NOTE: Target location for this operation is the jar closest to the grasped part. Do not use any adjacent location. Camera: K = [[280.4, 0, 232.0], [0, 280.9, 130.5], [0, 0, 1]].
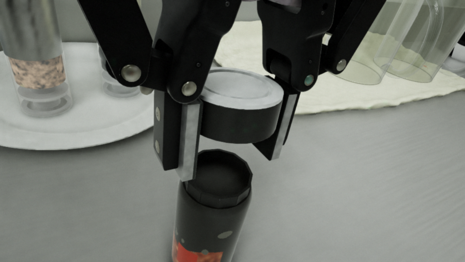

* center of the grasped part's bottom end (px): (229, 118)
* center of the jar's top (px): (219, 171)
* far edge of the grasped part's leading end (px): (234, 100)
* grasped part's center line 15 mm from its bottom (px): (234, 87)
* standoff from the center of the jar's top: 34.0 mm
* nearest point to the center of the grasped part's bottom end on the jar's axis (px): (230, 118)
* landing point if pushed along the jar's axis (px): (218, 171)
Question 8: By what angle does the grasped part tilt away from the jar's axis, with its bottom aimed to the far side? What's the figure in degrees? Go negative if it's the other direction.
-6
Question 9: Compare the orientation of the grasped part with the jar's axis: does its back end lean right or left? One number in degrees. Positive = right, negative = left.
-3
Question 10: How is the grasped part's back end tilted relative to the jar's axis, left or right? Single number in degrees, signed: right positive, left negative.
-3
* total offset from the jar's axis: 0.5 mm
